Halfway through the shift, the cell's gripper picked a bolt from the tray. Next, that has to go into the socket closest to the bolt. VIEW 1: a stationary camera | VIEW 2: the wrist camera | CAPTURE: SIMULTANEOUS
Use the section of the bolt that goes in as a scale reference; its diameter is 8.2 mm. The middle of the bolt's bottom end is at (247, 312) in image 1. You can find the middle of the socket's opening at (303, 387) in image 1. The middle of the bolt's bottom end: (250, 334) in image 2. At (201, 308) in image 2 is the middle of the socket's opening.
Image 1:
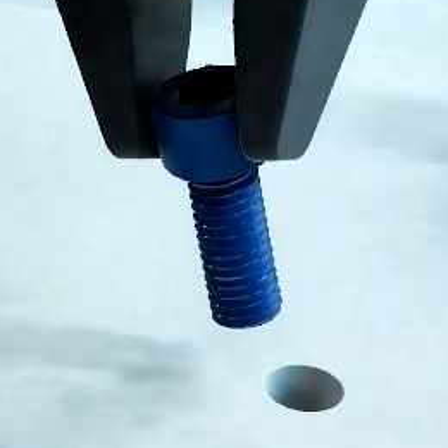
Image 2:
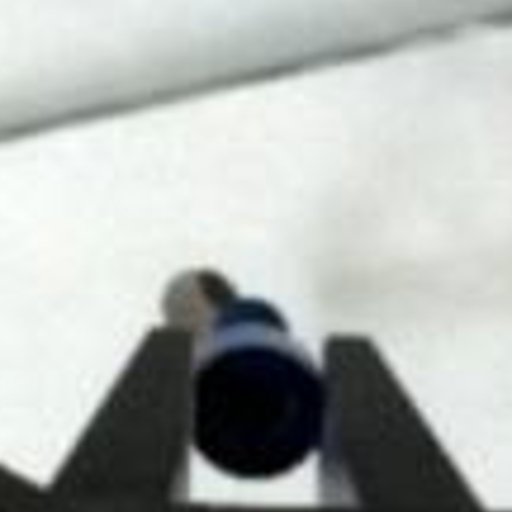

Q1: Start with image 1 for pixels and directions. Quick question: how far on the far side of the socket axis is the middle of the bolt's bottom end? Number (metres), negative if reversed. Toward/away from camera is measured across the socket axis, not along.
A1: 0.0017

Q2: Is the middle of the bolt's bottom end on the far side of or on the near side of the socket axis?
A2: far side

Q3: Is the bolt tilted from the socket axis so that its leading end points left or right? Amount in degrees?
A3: 16 deg right

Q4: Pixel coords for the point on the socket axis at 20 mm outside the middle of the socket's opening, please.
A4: (326, 240)

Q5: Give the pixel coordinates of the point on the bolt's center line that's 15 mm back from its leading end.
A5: (227, 198)

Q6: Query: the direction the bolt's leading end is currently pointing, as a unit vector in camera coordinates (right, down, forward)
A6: [0.16, 0.86, 0.48]

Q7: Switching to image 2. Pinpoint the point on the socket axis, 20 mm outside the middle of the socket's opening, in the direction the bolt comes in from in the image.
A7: (142, 358)

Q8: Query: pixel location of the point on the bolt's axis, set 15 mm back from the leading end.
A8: (251, 372)

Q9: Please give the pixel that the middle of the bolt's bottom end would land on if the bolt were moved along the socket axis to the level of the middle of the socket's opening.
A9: (268, 316)

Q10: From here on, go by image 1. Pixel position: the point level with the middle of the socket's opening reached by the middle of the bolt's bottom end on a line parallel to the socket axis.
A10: (239, 369)
